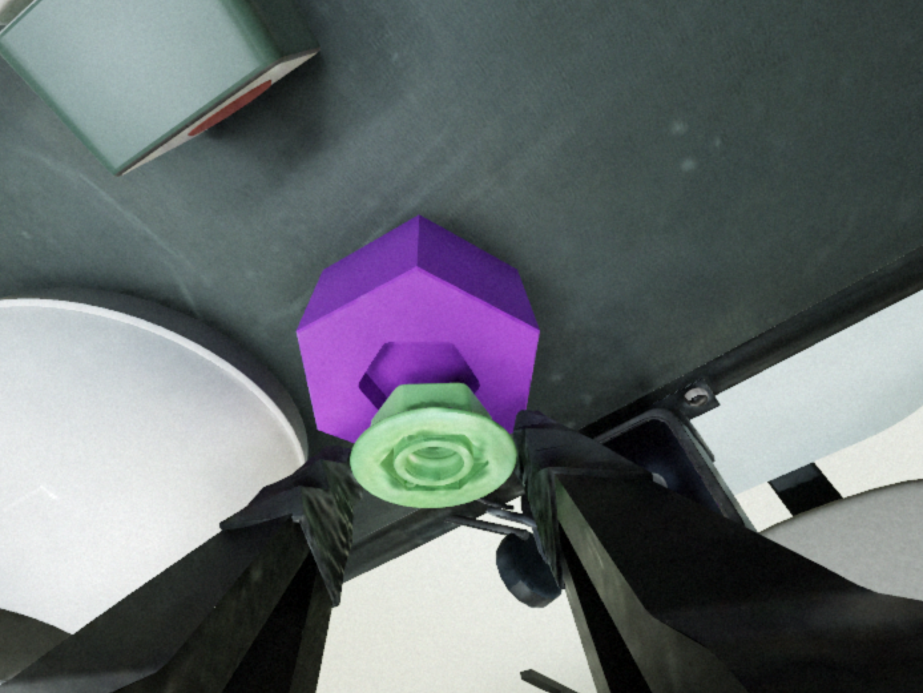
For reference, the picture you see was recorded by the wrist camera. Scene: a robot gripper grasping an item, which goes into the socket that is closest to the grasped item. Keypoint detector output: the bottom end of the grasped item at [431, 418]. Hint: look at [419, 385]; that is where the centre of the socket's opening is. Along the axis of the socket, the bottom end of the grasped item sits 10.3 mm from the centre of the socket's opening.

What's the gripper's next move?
Tilt the item's back end 5° toward the viewer, pivoting on its leading end. Shift the item 3.0 mm to the left and 0.8 mm toward the viewer. Then push it straight in.
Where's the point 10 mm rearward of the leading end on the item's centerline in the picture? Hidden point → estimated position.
[433, 455]
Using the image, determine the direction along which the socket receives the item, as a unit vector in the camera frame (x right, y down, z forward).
[0.00, -0.58, 0.81]
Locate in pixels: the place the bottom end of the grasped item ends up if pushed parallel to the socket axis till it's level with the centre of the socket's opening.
[431, 388]
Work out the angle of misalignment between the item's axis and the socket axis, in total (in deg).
6
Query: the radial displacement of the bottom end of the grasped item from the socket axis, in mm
3.1
